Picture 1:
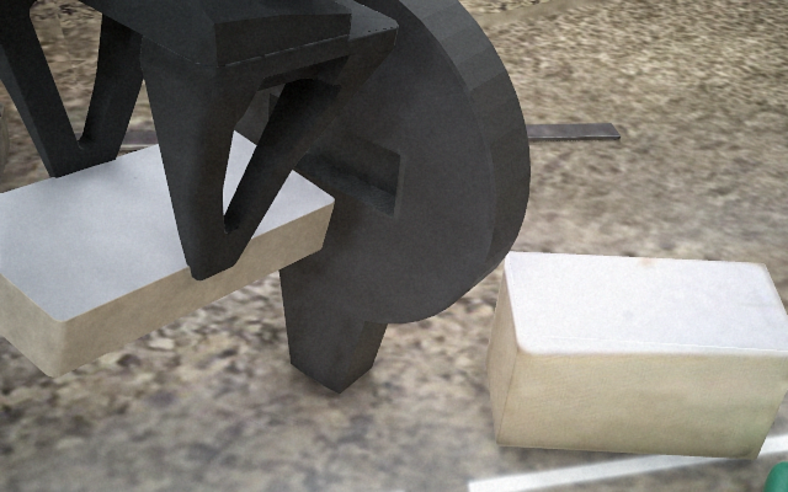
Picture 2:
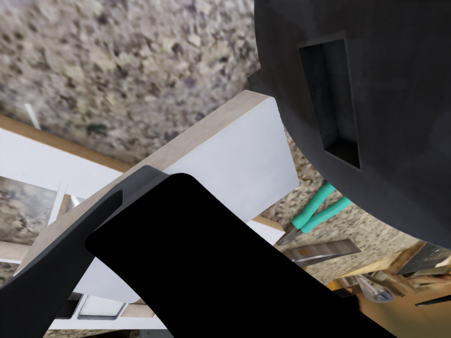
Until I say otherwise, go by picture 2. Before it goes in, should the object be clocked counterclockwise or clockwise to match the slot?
counterclockwise
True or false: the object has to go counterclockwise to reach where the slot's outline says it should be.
True.
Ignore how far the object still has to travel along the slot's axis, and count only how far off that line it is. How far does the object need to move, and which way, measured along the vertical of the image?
1.6 mm toward the bottom
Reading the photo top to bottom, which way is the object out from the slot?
Toward the top
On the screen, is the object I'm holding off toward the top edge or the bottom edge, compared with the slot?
top
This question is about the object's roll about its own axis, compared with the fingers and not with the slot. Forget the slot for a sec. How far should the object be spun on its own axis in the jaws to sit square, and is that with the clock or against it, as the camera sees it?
5.0 degrees against the clock
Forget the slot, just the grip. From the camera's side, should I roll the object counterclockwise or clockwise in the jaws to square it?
counterclockwise
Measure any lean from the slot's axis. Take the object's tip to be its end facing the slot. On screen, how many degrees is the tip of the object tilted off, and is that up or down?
3.3°, up
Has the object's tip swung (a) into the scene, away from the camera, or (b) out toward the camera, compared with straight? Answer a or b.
a
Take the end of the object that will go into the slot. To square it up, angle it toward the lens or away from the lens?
Toward the lens
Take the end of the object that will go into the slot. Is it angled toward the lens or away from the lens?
Away from the lens
